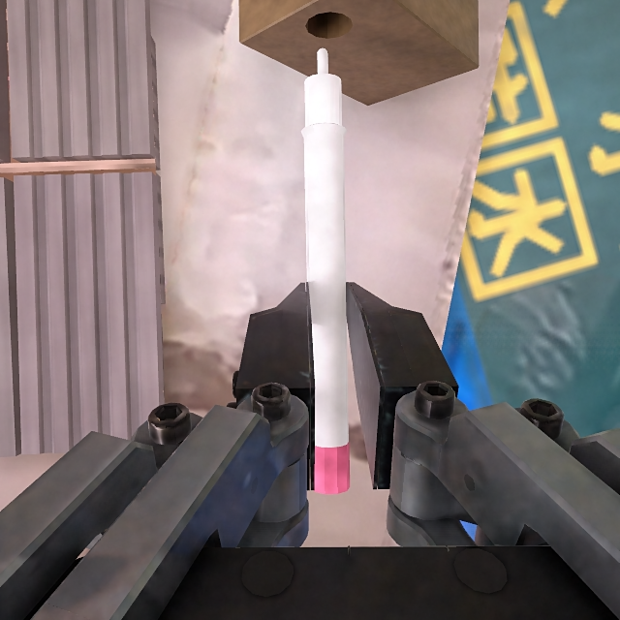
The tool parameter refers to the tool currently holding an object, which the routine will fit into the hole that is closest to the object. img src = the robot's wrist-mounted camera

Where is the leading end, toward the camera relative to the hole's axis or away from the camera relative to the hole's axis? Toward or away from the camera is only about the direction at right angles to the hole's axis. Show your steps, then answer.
Leading end at (322, 48), hole at (329, 25)
Gap along the axis ≈ 7.7 mm
Pushed straight in, it lands at (322, 19)
Its miss has a component of 7.0 px toward the camera
Scale that way ≈ 2.16 px/mm
Offset = 7.0 / 2.16 = 3.2 mm
Answer: Toward
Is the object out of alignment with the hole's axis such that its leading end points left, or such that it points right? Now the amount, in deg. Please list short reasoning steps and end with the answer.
Leading end at (322, 48)
50 mm back along its center line: (325, 242)
If it were straight, that would be at (324, 242)
The difference has a component of 1.4 px right
At about 3.86 px/mm, that's 1.4 / 3.86 = 0.4 mm
Its back end leans asin(0.4 / 50) = 0° that way
Answer: 0°
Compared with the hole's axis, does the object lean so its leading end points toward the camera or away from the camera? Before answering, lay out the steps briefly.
If it were straight, the object would be seen about 63° from end-on
It's seen about 64° from end-on
Its back end leans 64 - 63 = 1° away from the camera, so its leading end points toward the camera
Answer: Toward
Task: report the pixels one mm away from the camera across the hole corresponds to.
2.1
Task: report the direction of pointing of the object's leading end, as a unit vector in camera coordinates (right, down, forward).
[-0.02, -1.00, -0.02]
